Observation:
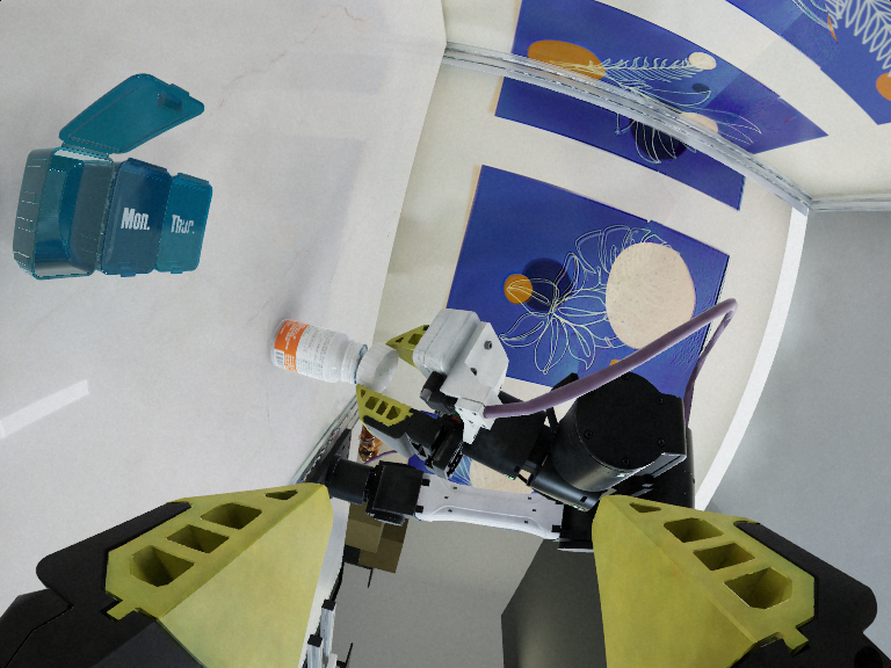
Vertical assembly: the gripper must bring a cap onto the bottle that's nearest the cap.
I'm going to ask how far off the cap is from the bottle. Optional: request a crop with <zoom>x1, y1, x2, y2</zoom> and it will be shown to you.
<zoom>320, 310, 440, 430</zoom>
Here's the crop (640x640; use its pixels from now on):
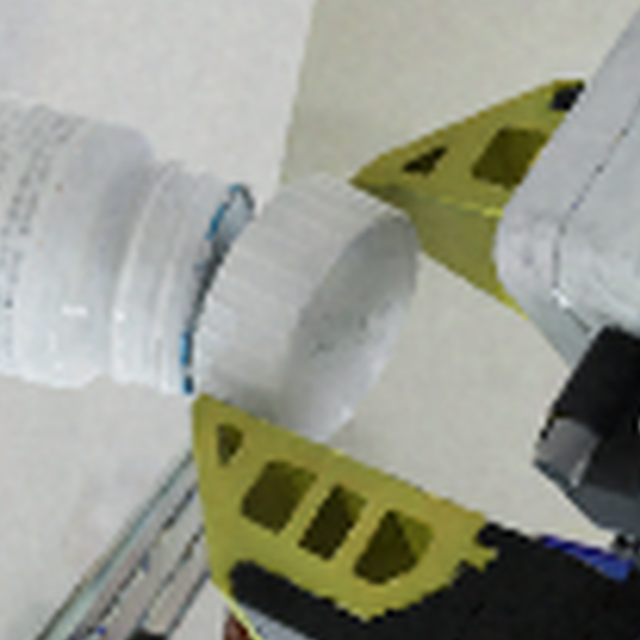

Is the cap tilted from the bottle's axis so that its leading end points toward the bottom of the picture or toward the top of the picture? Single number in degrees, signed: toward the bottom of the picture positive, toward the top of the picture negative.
-11

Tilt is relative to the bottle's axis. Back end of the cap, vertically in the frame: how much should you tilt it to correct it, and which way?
11°, up

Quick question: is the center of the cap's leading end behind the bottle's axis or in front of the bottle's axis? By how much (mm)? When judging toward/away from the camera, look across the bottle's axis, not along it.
Can't tell exactly from this view: probably between 18.0 mm in front and 3.0 mm behind. I'd look again from closer, or from another side.

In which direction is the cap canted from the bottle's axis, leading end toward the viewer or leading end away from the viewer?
away

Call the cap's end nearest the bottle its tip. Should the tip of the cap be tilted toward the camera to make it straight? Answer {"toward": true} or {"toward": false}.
{"toward": true}
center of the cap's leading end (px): (270, 294)
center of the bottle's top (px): (220, 289)
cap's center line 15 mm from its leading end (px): (349, 334)
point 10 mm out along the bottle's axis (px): (281, 305)
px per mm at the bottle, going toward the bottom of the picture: 6.3
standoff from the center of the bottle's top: 8.1 mm
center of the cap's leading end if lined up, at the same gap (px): (269, 302)
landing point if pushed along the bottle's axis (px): (221, 281)
